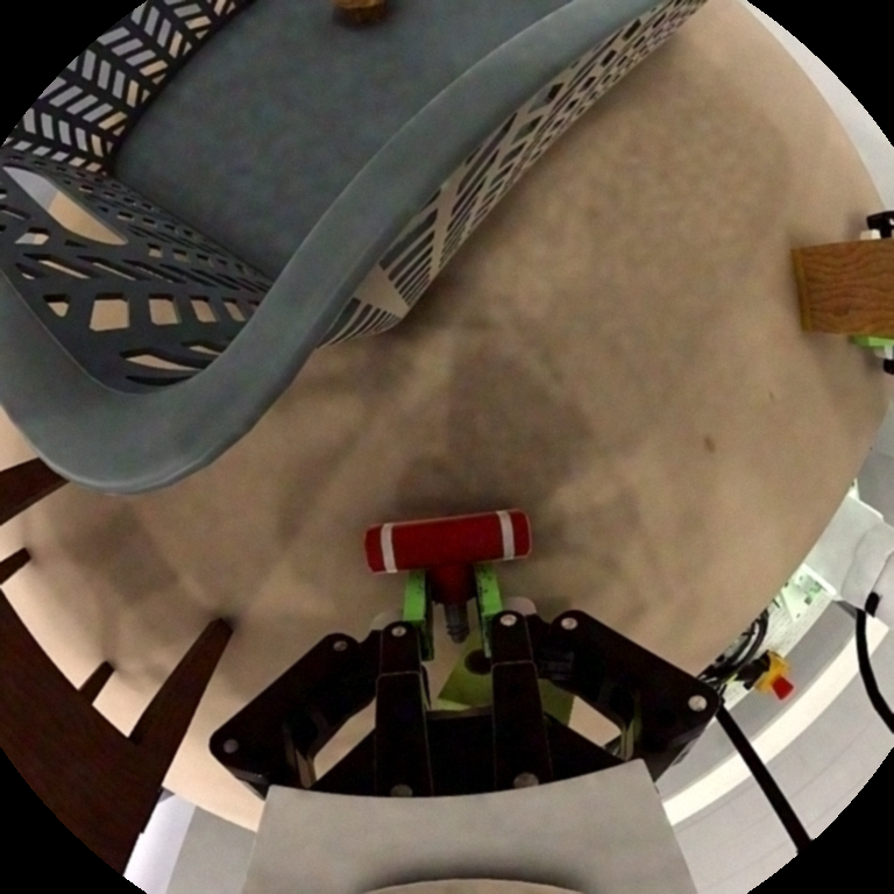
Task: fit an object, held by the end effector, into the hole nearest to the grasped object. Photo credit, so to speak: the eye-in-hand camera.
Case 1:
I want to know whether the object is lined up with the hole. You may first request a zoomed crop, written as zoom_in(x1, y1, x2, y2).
zoom_in(390, 570, 530, 710)
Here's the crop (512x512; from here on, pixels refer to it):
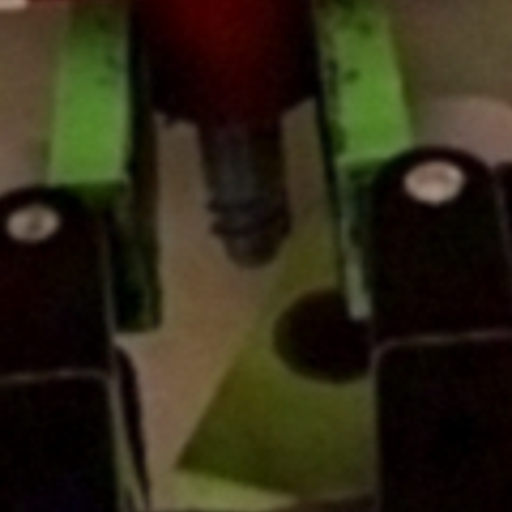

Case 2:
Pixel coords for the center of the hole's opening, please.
[340, 333]

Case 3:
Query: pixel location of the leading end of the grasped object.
[255, 258]

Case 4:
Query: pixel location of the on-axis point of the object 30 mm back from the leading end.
[228, 37]

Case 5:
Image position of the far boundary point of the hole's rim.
[335, 295]

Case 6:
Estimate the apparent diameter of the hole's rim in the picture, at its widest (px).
109 px

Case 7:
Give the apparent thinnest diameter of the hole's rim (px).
78 px

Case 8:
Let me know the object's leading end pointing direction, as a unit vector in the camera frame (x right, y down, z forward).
[0.11, 0.99, 0.04]

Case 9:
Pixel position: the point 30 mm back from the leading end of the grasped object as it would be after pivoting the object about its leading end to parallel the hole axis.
[229, 69]

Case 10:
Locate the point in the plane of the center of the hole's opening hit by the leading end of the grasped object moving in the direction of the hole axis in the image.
[263, 324]

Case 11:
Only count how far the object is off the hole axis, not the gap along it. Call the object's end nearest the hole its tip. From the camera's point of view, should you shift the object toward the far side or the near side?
The near side

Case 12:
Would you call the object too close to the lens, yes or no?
No

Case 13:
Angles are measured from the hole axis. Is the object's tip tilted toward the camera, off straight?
Yes.

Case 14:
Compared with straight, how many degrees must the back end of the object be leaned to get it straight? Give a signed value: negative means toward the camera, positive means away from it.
-14°
